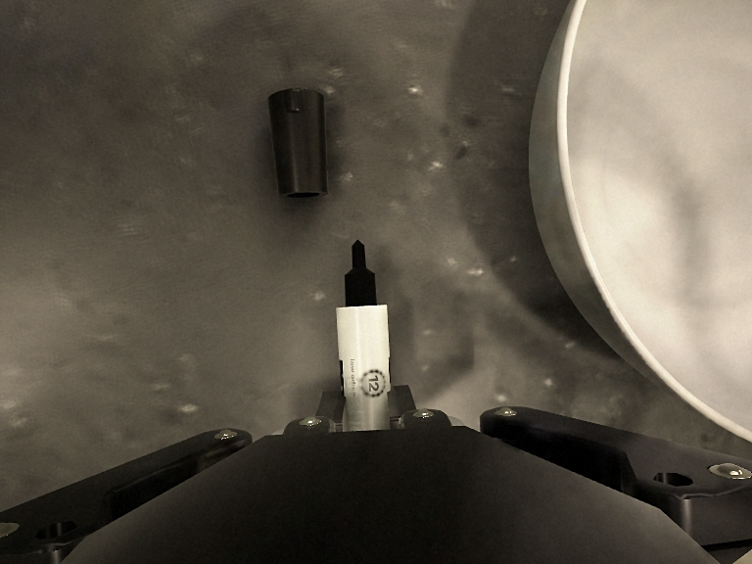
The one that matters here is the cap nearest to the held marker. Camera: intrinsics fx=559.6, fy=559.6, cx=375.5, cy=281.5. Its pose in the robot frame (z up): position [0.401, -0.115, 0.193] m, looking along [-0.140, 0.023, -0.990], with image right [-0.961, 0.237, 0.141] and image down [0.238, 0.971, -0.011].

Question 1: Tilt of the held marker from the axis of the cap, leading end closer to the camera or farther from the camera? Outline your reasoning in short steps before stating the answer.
If it were straight, the held marker would be seen about 86° from end-on
It's seen about 83° from end-on
Its tail end leans 86 - 83 = 3° closer to the camera, so its leading end points farther from the camera
So: farther
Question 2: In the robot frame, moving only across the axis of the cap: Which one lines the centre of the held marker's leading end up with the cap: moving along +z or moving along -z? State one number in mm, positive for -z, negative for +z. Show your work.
Move right ≈ -16.2 mm, along [-0.98, 0.16, 0.07]
Move farther from the camera ≈ 8.7 mm, along [-0.07, 0.00, -1.00]
z: -16.2 × 0.07 + 8.7 × -1.0 = -9.8 mm
So: 9.8
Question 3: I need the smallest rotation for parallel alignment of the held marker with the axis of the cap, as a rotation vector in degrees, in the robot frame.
[-3, 1, 1]
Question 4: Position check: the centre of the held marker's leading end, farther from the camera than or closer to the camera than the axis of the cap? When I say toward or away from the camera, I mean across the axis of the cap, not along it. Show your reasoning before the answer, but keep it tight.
Leading end at [357, 239], cap at [303, 195]
Gap along the axis ≈ 16.1 mm
Pushed straight in, it lands at [353, 187]
Its miss has a component of 4.3 px closer to the camera
Scale that way ≈ 0.49 px/mm
Offset = 4.3 / 0.49 = 8.8 mm
So: closer
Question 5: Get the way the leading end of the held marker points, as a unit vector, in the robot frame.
[-0.19, -0.98, -0.05]
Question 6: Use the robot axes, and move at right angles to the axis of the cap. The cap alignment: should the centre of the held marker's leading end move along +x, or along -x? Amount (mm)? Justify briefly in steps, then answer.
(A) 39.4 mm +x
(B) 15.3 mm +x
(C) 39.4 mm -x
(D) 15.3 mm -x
Move right ≈ -16.2 mm, along [-0.98, 0.16, 0.07]
Move farther from the camera ≈ 8.7 mm, along [-0.07, 0.00, -1.00]
x: -16.2 × -0.98 + 8.7 × -0.07 = 15.3 mm
So: B
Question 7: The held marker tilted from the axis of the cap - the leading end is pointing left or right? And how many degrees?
1° right
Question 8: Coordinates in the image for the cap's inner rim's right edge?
[319, 194]
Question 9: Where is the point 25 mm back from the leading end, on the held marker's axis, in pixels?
[362, 319]
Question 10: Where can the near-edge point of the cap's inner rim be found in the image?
[302, 192]
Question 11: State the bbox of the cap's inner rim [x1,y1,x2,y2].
[287, 192, 319, 197]
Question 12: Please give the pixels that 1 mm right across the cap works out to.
3.1
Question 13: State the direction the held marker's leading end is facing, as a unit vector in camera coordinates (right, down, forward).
[-0.06, -1.00, 0.05]
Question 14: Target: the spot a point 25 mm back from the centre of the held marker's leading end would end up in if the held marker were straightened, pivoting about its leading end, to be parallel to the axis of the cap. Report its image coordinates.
[363, 318]
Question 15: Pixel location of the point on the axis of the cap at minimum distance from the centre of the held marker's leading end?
[307, 244]
